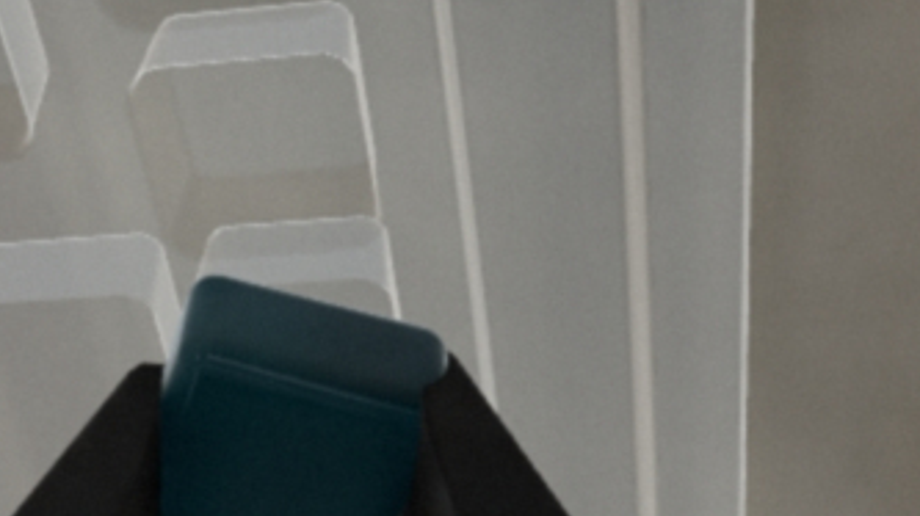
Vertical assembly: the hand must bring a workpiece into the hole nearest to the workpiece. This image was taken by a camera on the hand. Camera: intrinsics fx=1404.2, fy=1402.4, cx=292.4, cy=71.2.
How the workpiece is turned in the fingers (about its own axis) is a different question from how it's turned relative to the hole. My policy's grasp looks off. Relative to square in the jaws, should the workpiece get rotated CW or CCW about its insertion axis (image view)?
CCW

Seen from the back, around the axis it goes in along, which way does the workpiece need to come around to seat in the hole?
Counterclockwise

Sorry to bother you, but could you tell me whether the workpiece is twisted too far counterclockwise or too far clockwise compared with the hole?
Clockwise

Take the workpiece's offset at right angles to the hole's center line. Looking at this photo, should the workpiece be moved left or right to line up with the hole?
It should be moved left.
